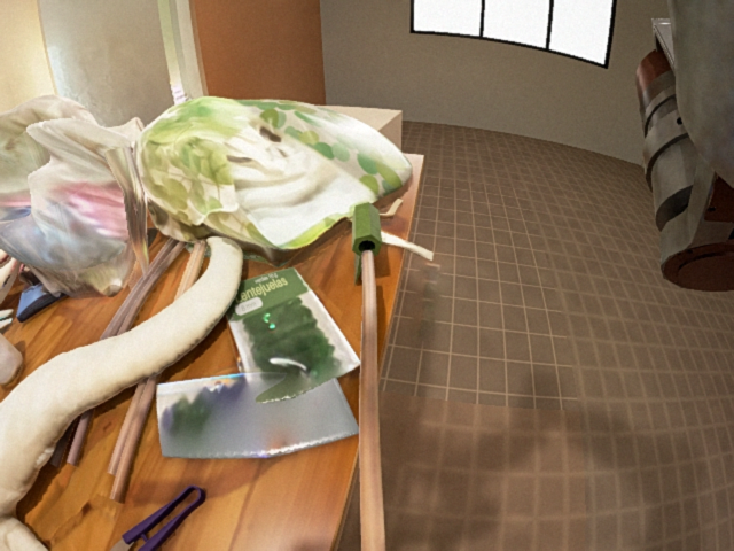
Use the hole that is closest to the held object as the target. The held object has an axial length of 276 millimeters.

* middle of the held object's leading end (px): (367, 254)
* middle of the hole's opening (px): (366, 247)
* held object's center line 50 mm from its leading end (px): (368, 295)
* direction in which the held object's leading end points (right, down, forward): [-0.02, -0.59, 0.81]
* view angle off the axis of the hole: 38 degrees
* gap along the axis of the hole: 13.5 mm
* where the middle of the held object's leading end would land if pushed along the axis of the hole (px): (367, 244)
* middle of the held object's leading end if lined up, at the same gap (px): (367, 257)
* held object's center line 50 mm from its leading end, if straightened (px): (369, 301)
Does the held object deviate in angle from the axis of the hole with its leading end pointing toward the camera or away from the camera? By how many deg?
away, 6 degrees
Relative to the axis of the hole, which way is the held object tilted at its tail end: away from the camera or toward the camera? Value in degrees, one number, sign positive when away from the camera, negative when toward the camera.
-6
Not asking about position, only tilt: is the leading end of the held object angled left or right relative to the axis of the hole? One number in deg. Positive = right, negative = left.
0
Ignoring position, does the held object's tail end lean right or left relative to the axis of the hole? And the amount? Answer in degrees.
0 degrees
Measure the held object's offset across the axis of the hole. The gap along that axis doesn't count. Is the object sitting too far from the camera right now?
No
